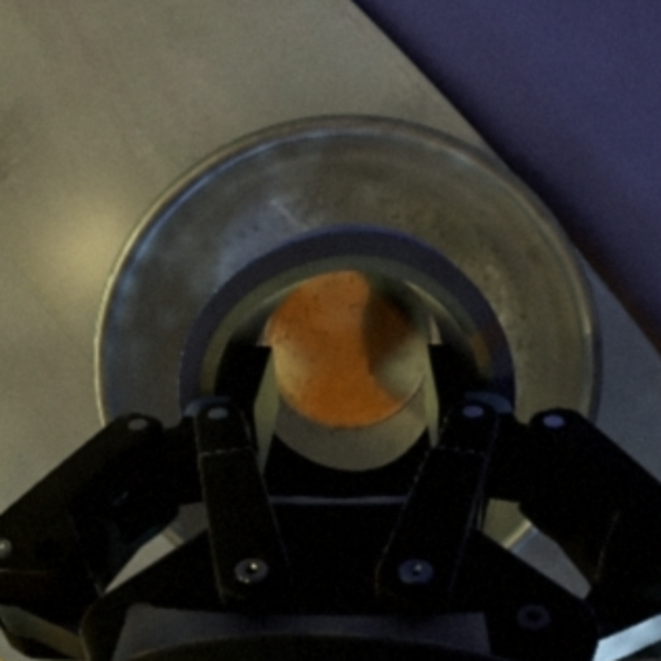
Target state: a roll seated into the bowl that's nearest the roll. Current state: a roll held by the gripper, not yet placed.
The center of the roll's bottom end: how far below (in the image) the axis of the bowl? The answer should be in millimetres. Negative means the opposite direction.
-10.2

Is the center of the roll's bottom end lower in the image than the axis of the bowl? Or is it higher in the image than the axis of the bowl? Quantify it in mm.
higher, 10.2 mm

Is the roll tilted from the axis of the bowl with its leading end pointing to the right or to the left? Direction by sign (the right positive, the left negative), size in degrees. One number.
-2

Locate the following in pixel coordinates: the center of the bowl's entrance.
(350, 386)

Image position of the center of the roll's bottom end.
(350, 380)

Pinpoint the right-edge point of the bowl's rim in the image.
(592, 379)

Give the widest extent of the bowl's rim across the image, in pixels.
484 px

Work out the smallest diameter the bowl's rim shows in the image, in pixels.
470 px

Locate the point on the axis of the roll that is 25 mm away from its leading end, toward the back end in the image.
(353, 409)

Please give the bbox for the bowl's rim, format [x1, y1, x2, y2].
[108, 129, 592, 600]

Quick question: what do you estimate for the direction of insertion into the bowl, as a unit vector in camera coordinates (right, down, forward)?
[-0.05, -0.07, 1.00]

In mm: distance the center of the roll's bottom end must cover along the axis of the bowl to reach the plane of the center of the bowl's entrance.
Hard to tell when looking along the axis: roughly 20 to 44 mm. A look from the side would settle it.

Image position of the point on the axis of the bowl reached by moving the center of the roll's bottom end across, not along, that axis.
(351, 412)

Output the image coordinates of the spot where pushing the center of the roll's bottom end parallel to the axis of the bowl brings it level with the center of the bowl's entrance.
(349, 359)

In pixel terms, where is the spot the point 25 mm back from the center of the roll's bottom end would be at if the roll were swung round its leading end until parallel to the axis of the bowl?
(350, 402)
